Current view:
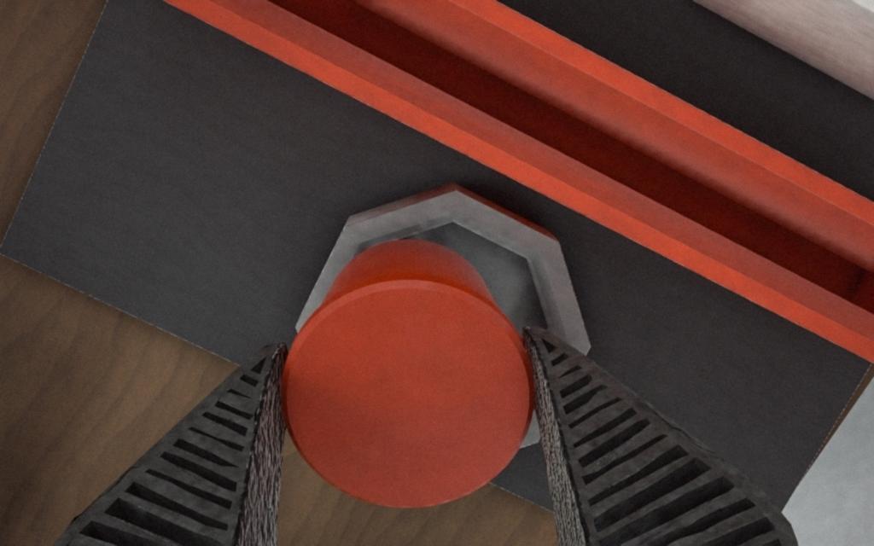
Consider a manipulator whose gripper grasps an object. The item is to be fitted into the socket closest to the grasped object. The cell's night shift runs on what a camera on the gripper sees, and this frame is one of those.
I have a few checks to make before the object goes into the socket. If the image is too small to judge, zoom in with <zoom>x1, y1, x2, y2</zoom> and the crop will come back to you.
<zoom>150, 20, 650, 520</zoom>
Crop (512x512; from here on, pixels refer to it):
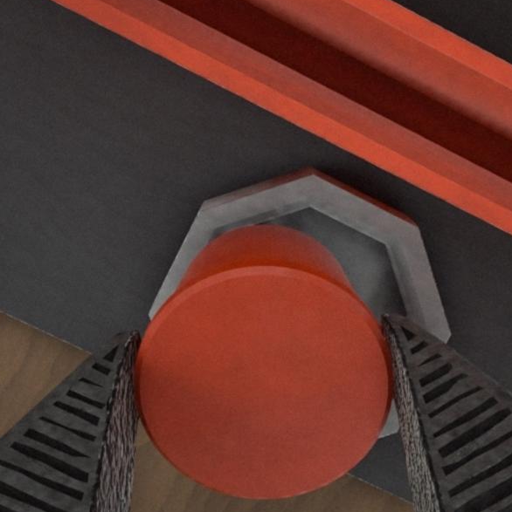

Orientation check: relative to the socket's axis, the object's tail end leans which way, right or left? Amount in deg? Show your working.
Leading end at x=265, y=306
30 mm back along its center line: x=264, y=379
If it were straight, that would be at x=266, y=352
The difference has a component of 1.9 px left
At about 6.4 px/mm, that's 1.9 / 6.4 = 0.3 mm
Its tail end leans asin(0.3 / 30) = 1° that way, so its leading end points right
Answer: Left, 1°

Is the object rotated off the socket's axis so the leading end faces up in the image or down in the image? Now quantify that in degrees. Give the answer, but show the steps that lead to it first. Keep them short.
Leading end at x=265, y=306
30 mm back along its center line: x=264, y=379
If it were straight, that would be at x=266, y=352
The difference has a component of 27.4 px down in the image
At about 6.14 px/mm, that's 27.4 / 6.14 = 4.5 mm
Its tail end leans asin(4.5 / 30) = 9° that way, so its leading end points up in the image
Answer: Up, 9°

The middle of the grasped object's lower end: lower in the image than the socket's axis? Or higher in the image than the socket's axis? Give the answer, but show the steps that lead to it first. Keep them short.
Leading end at x=265, y=306, socket at x=300, y=324
Gap along the axis ≈ 5.7 mm
Pushed straight in, it lands at x=264, y=299
Its miss has a component of 25.6 px up in the image
Scale that way ≈ 5.06 px/mm
Offset = 25.6 / 5.06 = 5.1 mm
Answer: Higher
